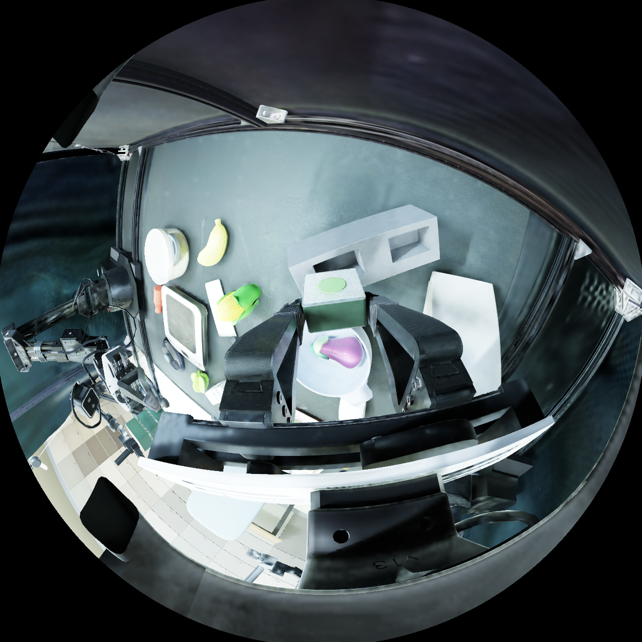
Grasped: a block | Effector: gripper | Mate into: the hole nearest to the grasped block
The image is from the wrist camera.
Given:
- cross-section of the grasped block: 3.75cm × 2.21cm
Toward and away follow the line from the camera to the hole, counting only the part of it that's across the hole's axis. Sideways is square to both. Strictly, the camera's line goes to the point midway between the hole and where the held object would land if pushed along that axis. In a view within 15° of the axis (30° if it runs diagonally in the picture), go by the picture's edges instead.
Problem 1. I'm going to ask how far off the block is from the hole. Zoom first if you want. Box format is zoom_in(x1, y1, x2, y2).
zoom_in(260, 200, 410, 350)
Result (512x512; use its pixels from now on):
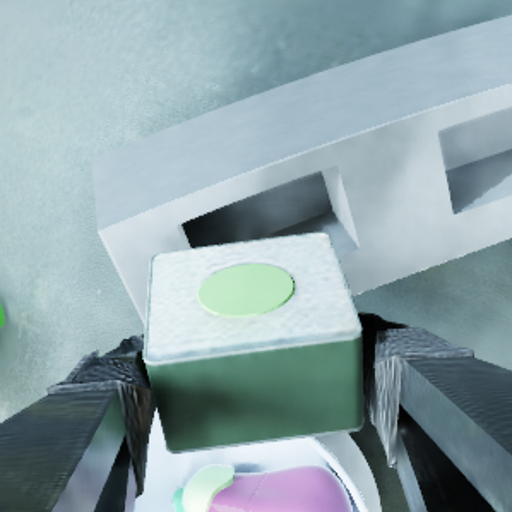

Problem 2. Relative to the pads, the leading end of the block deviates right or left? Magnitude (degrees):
0°

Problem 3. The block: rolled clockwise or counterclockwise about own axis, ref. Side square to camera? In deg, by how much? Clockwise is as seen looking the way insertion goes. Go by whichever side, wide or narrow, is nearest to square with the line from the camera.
0°

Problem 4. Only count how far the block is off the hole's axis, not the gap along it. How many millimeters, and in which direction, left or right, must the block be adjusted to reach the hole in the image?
10 mm, right

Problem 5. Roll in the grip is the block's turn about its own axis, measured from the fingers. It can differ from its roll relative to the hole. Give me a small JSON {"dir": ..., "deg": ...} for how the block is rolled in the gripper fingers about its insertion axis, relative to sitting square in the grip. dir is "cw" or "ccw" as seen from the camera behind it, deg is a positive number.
{"dir": "ccw", "deg": 5}

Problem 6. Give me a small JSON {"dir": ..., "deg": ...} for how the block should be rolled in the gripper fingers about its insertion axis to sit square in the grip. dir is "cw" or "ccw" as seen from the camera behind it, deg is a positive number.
{"dir": "cw", "deg": 5}

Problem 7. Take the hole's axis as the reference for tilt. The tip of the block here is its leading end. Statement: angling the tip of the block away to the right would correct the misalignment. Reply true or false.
false

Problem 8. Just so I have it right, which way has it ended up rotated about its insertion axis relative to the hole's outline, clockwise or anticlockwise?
Clockwise

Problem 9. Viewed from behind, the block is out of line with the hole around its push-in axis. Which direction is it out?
Clockwise
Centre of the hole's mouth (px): (271, 236)
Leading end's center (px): (245, 285)
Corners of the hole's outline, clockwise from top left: (175, 224), (337, 164), (360, 249), (210, 305)
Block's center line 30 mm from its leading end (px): (256, 370)
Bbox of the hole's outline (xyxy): [175, 164, 360, 305]
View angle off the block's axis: 31°
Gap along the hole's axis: 19 mm
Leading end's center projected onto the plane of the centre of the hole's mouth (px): (229, 245)
